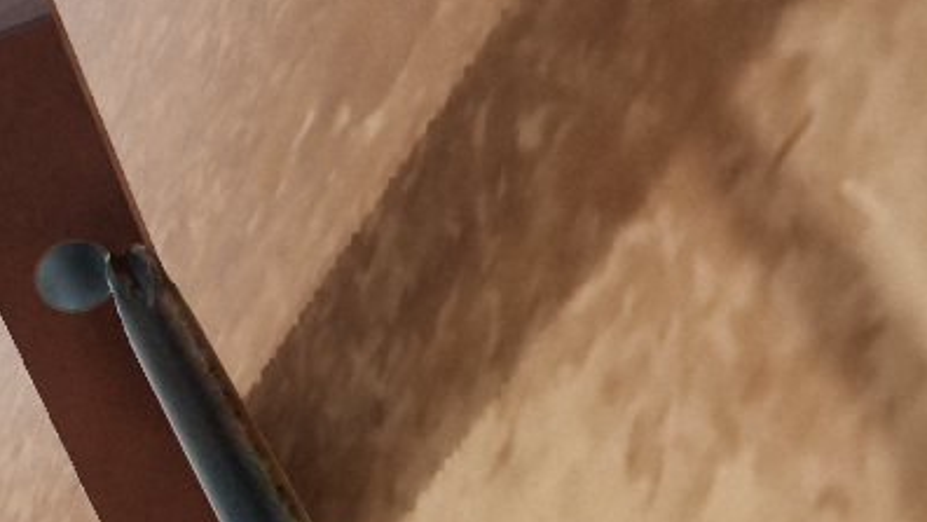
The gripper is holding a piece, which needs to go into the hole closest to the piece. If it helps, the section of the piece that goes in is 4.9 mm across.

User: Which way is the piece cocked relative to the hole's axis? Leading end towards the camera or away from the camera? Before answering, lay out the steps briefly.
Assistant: Leading end at (126, 260)
30 mm back along its center line: (255, 503)
If it were straight, that would be at (204, 488)
The difference has a component of 32.1 px away from the camera
At about 13.45 px/mm, that's 32.1 / 13.45 = 2.4 mm
Its back end leans asin(2.4 / 30) = 5° that way, so its leading end points towards the camera
Answer: towards
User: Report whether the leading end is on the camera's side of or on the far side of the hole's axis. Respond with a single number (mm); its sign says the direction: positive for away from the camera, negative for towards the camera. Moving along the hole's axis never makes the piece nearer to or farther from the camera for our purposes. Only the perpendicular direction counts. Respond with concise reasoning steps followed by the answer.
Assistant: Leading end at (126, 260), hole at (75, 276)
Gap along the axis ≈ 2.1 mm
Pushed straight in, it lands at (121, 247)
Its miss has a component of 13.8 px towards the camera
Scale that way ≈ 12.02 px/mm
Offset = 13.8 / 12.02 = 1.1 mm
Answer: -1.1
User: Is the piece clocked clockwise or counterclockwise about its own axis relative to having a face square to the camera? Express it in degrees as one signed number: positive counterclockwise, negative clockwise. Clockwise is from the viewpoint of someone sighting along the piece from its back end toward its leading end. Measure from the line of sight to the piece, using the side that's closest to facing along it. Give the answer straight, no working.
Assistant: -4
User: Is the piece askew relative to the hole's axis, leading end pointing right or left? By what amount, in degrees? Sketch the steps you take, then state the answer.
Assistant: Leading end at (126, 260)
30 mm back along its center line: (255, 503)
If it were straight, that would be at (204, 488)
The difference has a component of 45.1 px right
At about 16.76 px/mm, that's 45.1 / 16.76 = 2.7 mm
Its back end leans asin(2.7 / 30) = 5° that way, so its leading end points left
Answer: 5° left
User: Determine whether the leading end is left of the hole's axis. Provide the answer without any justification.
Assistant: no
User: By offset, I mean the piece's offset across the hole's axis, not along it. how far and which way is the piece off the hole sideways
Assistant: 3.8 mm right
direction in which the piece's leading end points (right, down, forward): [-0.38, -0.54, 0.75]
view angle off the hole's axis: 28°
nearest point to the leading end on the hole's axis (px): (79, 289)
